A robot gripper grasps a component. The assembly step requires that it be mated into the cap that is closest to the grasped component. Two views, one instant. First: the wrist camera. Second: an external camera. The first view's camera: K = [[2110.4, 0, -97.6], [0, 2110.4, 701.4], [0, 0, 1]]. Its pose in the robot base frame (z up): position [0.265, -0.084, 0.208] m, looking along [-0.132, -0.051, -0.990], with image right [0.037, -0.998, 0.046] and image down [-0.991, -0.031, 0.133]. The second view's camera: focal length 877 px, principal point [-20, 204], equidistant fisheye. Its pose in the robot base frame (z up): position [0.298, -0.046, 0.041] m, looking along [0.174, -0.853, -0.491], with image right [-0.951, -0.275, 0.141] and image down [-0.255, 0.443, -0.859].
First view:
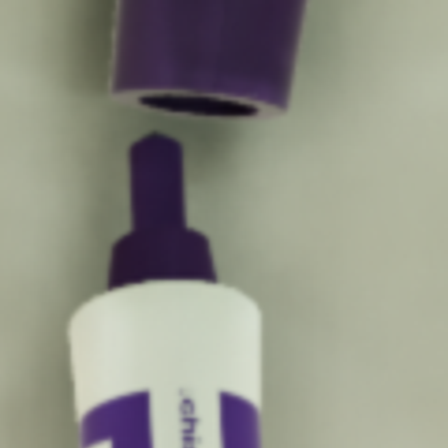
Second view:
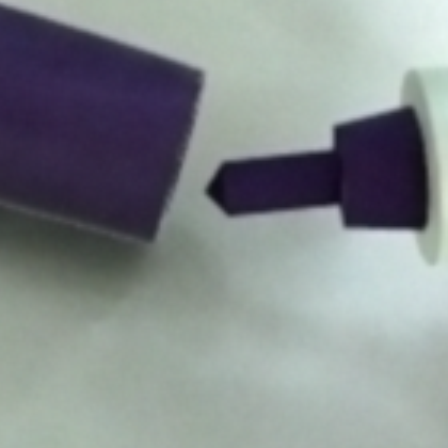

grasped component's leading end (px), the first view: [154, 130]
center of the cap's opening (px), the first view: [198, 105]
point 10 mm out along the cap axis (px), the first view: [184, 215]
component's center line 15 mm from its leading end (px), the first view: [161, 278]
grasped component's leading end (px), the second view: [202, 191]
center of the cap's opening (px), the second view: [182, 159]
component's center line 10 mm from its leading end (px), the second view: [316, 179]
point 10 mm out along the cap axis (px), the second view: [287, 192]
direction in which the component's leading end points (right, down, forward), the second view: [-0.94, 0.10, 0.32]
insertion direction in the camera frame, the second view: [-0.93, -0.30, 0.23]
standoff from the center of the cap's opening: 3 mm
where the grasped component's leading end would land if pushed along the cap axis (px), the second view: [174, 182]
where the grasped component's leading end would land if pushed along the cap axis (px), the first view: [158, 102]
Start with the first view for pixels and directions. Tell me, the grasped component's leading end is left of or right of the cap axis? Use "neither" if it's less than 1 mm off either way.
left
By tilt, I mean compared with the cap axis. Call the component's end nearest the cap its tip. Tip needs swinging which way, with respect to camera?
Toward the camera.
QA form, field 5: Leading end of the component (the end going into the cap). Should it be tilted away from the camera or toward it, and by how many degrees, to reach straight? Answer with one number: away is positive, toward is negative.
-22°
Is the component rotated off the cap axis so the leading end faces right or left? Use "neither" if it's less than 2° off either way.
left
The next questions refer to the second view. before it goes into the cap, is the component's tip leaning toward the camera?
no
